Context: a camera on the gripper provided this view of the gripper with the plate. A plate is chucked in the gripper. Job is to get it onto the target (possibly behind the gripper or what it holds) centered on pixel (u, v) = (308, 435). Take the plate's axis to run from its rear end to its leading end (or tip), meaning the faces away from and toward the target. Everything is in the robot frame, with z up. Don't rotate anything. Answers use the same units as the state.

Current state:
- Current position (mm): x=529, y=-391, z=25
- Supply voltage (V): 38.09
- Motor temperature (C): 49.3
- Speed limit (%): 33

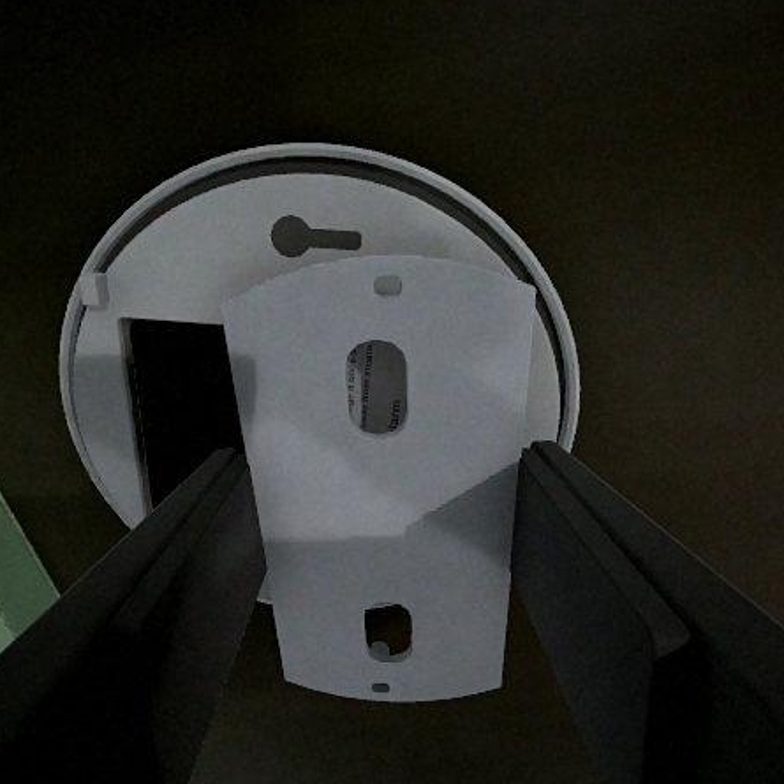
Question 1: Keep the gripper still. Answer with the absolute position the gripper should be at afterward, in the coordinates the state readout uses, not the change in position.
x=529, y=-391, z=25
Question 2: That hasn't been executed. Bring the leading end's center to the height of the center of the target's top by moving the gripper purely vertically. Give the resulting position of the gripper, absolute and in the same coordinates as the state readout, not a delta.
x=529, y=-391, z=15
